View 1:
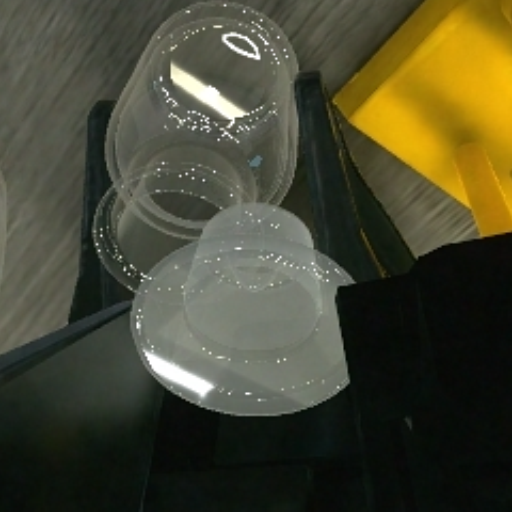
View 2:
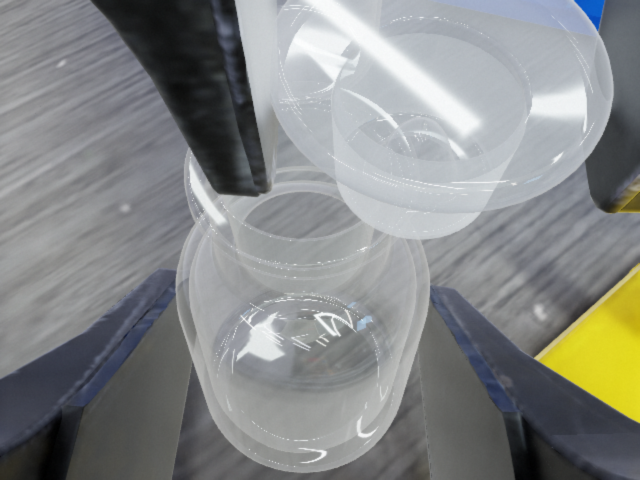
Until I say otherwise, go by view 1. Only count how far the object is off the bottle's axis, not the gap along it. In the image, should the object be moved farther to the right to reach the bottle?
No
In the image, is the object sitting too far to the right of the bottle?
Yes
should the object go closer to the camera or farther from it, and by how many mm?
farther from the camera, 3.8 mm
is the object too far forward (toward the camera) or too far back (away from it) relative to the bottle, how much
too far forward, 3.8 mm
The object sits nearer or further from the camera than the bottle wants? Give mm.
Nearer, 3.8 mm.
